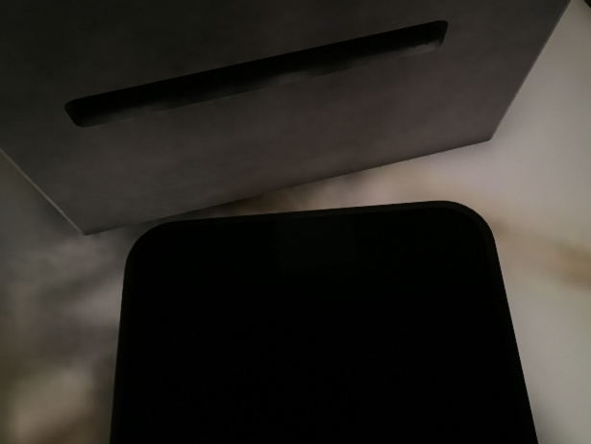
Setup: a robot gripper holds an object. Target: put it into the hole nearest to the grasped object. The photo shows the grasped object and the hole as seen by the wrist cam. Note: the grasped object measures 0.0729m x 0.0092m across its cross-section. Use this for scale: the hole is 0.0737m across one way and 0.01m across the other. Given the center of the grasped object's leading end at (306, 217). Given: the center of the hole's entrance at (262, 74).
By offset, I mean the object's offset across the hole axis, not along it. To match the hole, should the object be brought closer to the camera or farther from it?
Closer
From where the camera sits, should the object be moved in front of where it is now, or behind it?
in front
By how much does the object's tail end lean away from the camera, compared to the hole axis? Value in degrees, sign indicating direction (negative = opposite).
-10
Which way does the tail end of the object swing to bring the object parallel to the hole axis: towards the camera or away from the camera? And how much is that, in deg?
Away, 10°
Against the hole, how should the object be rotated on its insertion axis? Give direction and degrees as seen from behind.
Clockwise 2°
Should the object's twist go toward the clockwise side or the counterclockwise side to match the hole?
clockwise
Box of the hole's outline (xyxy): [59, 17, 450, 129]
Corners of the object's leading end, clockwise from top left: (149, 219), (463, 194), (457, 216), (160, 239)
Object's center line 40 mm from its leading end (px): (318, 414)
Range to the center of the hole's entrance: 12.8 cm
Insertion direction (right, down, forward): [-0.25, -0.91, 0.33]
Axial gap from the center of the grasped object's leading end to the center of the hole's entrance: 23.6 mm
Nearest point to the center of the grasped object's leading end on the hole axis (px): (292, 184)
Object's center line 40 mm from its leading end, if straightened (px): (359, 412)
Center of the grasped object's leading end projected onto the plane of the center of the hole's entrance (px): (279, 120)
